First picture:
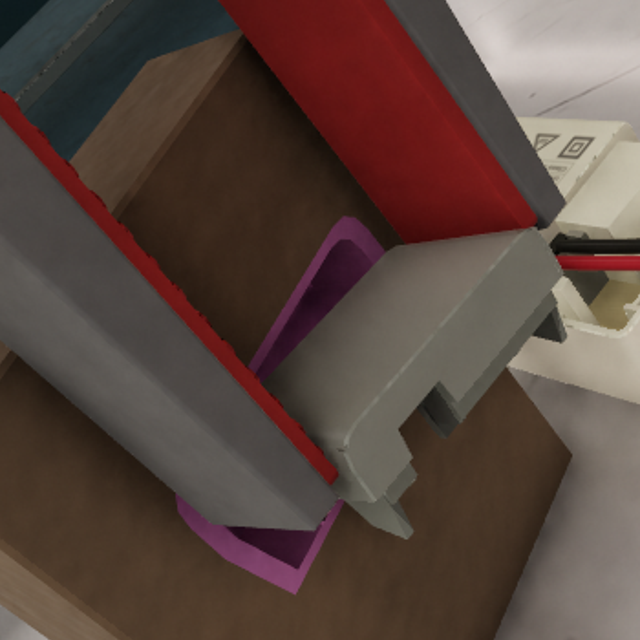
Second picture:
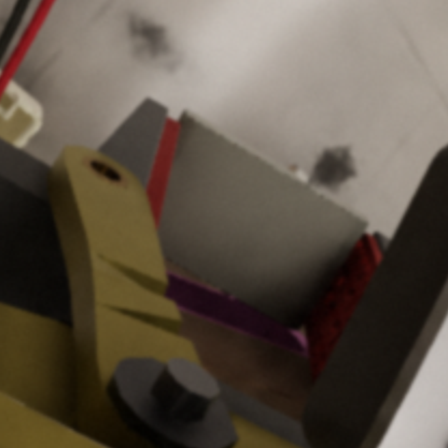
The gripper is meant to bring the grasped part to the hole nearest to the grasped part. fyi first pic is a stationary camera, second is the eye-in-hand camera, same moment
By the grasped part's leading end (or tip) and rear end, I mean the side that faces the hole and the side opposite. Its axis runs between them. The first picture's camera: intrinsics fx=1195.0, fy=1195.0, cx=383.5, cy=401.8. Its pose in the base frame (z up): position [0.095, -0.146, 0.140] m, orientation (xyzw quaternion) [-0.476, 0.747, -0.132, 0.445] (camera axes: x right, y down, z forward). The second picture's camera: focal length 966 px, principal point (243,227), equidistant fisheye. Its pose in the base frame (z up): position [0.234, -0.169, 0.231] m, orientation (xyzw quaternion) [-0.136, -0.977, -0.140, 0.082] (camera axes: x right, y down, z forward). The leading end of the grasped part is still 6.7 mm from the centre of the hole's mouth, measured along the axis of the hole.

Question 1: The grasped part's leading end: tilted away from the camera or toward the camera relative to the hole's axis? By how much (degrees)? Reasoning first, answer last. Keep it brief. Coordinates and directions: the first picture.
If it were straight, the grasped part would be seen about 45° from end-on
It's seen about 38° from end-on
Its rear end leans 45 - 38 = 7° toward the camera, so its leading end points away from the camera
Answer: Away, 7 deg
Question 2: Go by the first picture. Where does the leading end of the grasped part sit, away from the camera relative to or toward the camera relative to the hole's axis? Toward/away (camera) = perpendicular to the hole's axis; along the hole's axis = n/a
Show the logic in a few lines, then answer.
The first picture: leading end at (344,381), hole at (317,402)
The second picture: leading end at (209,270), hole at (197,298)
Let g be the gap along the axis, d the offset away from the first picture's camera, and s the offset downward in the first picture
s ≈ -2.6 mm
In the first picture it looks 3.6 mm out along the axis: 0.69 g + 0.72 d + 0.01 s = 3.6
In the second picture it looks 5.8 mm out along the axis: 0.97 g + 0.13 d + 0.19 s = 5.8
Solving: g = 6.7 mm, d = -1.4 mm
Answer: Toward
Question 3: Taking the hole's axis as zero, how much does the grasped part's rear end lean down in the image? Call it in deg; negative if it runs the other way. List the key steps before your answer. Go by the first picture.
Leading end at (344,381)
20 mm back along its center line: (449,381)
If it were straight, that would be at (464,378)
The difference has a component of 3.5 px down in the image
At about 8.46 px/mm, that's 3.5 / 8.46 = 0.4 mm
Its rear end leans asin(0.4 / 20) = 1° that way, so its leading end points up in the image
Answer: +1
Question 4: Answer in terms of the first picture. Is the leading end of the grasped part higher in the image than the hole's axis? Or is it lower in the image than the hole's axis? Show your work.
Leading end at (344,381), hole at (317,402)
Gap along the axis ≈ 6.7 mm
Pushed straight in, it lands at (309,383)
Its miss has a component of 19.2 px up in the image
Scale that way ≈ 7.43 px/mm
Offset = 19.2 / 7.43 = 2.6 mm
Answer: Higher
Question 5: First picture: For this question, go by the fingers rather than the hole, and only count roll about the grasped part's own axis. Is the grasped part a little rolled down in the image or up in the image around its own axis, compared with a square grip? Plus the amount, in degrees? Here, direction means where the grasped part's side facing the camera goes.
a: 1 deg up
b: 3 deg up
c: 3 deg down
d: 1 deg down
b
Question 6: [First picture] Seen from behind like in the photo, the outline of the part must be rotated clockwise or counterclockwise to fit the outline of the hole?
counterclockwise
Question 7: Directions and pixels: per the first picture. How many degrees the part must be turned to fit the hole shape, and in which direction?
10° counterclockwise
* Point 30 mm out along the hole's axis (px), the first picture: (494,399)
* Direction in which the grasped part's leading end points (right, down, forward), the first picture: [-0.64, -0.01, 0.77]
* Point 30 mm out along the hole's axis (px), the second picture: (263,160)
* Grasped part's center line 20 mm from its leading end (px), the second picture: (264,183)
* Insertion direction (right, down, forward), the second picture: [-0.42, 0.89, 0.15]
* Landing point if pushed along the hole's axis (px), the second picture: (195,301)
